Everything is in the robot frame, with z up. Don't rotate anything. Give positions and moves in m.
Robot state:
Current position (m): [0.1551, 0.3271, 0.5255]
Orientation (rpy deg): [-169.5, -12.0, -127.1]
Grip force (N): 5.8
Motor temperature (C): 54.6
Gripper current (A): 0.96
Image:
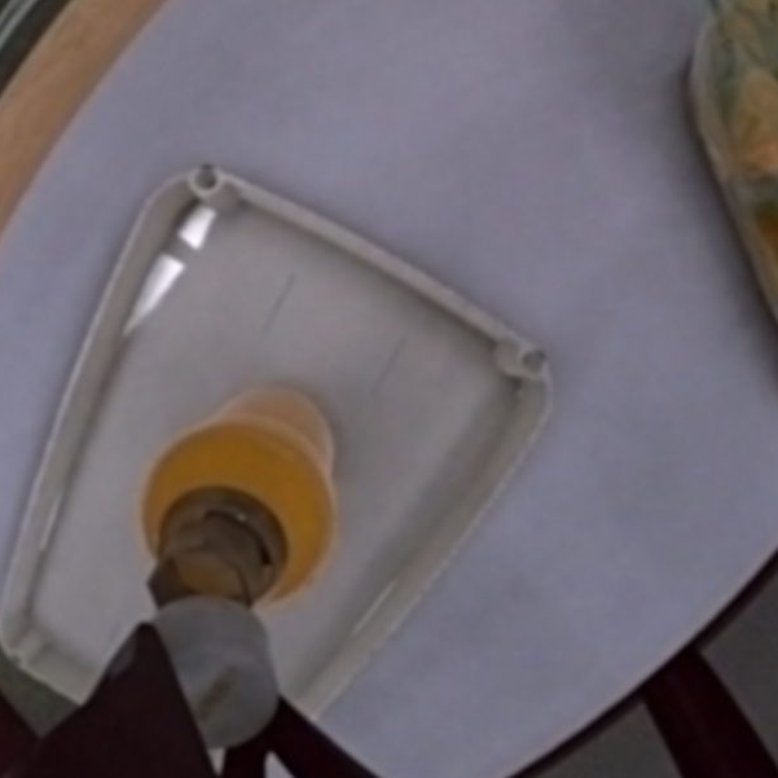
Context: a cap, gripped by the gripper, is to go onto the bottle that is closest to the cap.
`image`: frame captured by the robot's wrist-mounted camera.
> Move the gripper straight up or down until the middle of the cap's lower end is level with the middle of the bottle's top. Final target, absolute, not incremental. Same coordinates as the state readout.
[0.1551, 0.3271, 0.5208]
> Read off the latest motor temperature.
54.6 C
